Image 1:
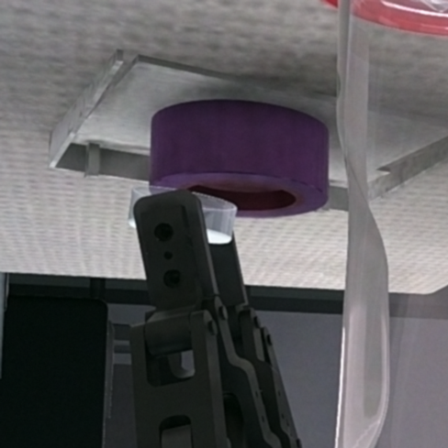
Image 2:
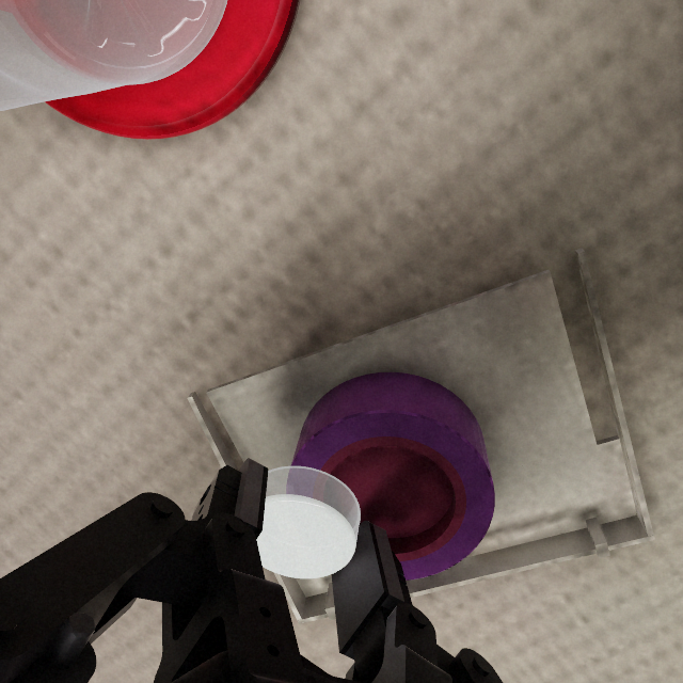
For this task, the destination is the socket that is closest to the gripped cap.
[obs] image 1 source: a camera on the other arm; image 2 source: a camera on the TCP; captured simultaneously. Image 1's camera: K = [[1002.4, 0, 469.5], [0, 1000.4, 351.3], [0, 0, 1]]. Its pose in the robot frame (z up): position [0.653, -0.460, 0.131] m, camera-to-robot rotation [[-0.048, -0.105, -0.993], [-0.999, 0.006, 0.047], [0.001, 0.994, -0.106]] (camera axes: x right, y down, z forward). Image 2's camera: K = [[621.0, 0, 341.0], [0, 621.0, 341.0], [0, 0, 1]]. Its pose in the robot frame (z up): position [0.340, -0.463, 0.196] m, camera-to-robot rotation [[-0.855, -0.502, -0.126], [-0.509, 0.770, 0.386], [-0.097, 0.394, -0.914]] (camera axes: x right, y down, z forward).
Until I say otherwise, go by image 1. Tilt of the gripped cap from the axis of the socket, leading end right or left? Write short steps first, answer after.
Leading end at (185, 198)
10 mm back along its center line: (181, 225)
If it were straight, that would be at (184, 225)
The difference has a component of 3.5 px left
At about 2.85 px/mm, that's 3.5 / 2.85 = 1.2 mm
Its tail end leans asin(1.2 / 10) = 7° that way, so its leading end points right
Answer: Right

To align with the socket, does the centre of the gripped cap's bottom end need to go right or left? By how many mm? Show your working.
Leading end at (185, 198), socket at (240, 197)
Gap along the axis ≈ 6.6 mm
Pushed straight in, it lands at (185, 181)
Its miss has a component of 55.0 px left
Scale that way ≈ 2.73 px/mm
Offset = 55.0 / 2.73 = 20.1 mm
Answer: 20.1 mm right

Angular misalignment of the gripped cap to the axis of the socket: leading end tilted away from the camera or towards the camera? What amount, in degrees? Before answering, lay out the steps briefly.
If it were straight, the gripped cap would be seen about 76° from end-on
It's seen about 82° from end-on
Its tail end leans 82 - 76 = 6° away from the camera, so its leading end points towards the camera
Answer: 6° towards

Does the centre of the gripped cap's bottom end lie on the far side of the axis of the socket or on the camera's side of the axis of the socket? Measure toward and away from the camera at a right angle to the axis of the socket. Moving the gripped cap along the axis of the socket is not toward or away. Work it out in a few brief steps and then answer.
Image 1: leading end at (185, 198), socket at (240, 197)
Image 2: leading end at (302, 508), socket at (388, 502)
Let g be the gap along the axis, d the offset away from image 1's camera, and s the offset to the right in image 1
s ≈ -20.1 mm
In image 1 it looks 1.6 mm out along the axis: 0.97 g + 0.25 d + 0.01 s = 1.6
In image 2 it looks -27.4 mm across the axis (right is positive): 0.67 d + 0.74 s = -27.4
Solving: g = 6.7 mm, d = -18.7 mm
Answer: Camera's side
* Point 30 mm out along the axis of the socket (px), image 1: (238, 272)
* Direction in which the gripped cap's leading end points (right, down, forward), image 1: [0.14, -0.99, 0.04]
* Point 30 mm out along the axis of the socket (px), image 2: (385, 569)
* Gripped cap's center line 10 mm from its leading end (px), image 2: (297, 533)
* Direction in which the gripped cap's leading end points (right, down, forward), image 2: [0.12, -0.53, 0.84]
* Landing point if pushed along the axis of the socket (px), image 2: (305, 496)
